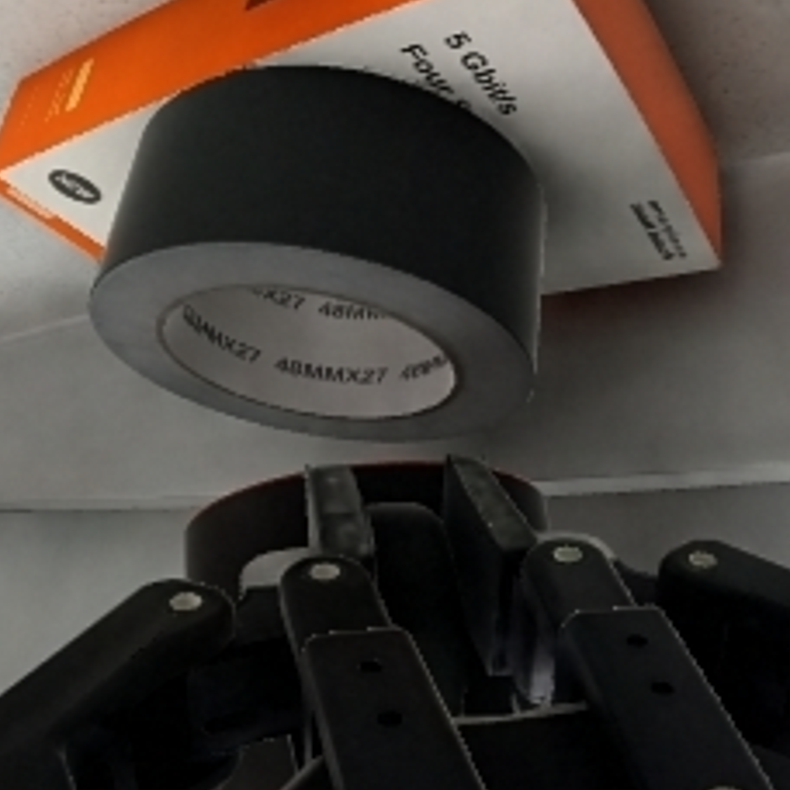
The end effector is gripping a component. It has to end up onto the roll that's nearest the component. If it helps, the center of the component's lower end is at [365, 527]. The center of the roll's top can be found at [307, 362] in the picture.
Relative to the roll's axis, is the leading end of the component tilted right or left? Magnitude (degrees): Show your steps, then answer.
Leading end at [365, 527]
10 mm back along its center line: [369, 566]
If it were straight, that would be at [358, 567]
The difference has a component of 10.0 px right
At about 4.15 px/mm, that's 10.0 / 4.15 = 2.4 mm
Its back end leans asin(2.4 / 10) = 14° that way, so its leading end points left
So: 14° left
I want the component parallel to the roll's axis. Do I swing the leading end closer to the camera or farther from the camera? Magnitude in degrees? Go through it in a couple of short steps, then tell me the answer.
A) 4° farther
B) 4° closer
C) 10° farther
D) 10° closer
If it were straight, the component would be seen about 76° from end-on
It's seen about 72° from end-on
Its back end leans 76 - 72 = 4° closer to the camera, so its leading end points farther from the camera
So: B
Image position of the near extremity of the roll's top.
[315, 248]
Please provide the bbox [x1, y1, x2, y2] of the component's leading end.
[184, 458, 544, 575]
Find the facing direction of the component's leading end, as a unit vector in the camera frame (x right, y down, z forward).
[-0.04, -0.90, 0.44]
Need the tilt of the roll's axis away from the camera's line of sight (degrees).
67
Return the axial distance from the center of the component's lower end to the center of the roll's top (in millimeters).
40.6
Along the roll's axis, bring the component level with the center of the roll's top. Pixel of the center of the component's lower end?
[390, 375]
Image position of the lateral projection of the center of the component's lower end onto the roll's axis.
[278, 512]
